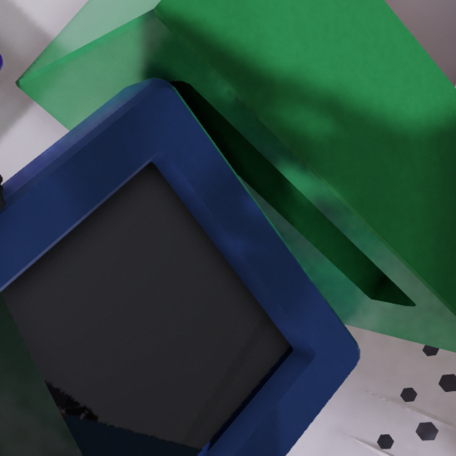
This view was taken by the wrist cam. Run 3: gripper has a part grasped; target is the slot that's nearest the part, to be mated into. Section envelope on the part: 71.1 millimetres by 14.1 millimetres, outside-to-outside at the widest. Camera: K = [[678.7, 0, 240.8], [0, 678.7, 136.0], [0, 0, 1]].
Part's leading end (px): (257, 220)
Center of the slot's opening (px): (290, 204)
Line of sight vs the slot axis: 70°
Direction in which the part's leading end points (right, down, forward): [0.66, -0.61, 0.43]
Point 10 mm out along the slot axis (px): (265, 244)
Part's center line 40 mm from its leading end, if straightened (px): (139, 406)
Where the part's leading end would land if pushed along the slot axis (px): (276, 191)
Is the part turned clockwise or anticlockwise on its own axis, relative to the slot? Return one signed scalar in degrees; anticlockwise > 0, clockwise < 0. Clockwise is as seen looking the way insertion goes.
1
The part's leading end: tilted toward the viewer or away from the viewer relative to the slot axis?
Away
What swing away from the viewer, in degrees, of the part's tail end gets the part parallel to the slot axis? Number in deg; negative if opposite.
4
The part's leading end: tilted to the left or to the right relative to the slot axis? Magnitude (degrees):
Right, 11°
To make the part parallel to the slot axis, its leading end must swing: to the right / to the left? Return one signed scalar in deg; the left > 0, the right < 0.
11
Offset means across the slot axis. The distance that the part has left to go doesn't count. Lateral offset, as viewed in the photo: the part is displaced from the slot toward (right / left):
Left
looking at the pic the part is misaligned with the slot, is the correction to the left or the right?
to the right
